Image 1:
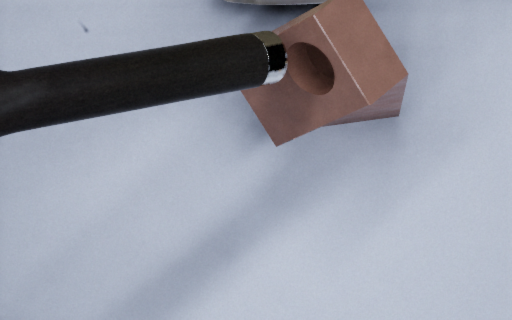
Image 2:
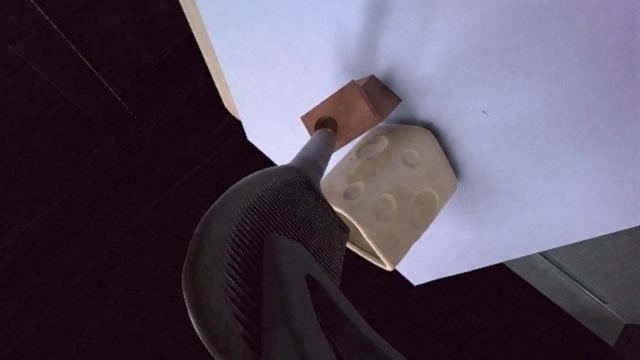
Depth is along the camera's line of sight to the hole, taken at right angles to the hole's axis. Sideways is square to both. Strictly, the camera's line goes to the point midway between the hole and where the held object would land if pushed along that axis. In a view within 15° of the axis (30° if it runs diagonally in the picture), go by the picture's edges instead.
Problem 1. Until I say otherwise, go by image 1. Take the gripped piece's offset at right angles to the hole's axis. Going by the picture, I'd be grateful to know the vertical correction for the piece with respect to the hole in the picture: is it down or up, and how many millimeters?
Down, 11.2 mm
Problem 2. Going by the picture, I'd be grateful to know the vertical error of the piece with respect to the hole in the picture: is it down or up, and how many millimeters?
Up, 11.2 mm
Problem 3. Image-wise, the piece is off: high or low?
High
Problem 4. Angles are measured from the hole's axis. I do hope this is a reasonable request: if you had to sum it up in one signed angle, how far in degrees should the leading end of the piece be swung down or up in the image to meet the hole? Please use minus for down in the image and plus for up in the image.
+20.5°
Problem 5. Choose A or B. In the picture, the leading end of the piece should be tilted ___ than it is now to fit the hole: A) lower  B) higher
B
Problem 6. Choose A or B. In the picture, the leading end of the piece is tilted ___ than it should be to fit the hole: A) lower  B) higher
A
